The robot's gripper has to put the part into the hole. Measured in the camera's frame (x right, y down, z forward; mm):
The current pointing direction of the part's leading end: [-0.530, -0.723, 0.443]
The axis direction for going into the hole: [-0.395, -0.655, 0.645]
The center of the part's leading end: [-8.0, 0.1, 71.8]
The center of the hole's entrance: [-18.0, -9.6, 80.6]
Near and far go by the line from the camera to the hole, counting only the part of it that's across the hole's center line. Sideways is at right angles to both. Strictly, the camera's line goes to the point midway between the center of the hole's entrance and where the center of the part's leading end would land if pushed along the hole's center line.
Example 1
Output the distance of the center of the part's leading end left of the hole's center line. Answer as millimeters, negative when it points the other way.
-3.9
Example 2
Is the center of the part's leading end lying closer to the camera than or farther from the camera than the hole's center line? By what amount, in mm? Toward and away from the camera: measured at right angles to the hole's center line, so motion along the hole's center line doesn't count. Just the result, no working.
1.4 mm farther
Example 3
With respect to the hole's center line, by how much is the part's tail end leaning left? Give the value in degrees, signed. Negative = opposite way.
-7
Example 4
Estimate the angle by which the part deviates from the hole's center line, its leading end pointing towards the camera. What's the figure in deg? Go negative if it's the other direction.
13
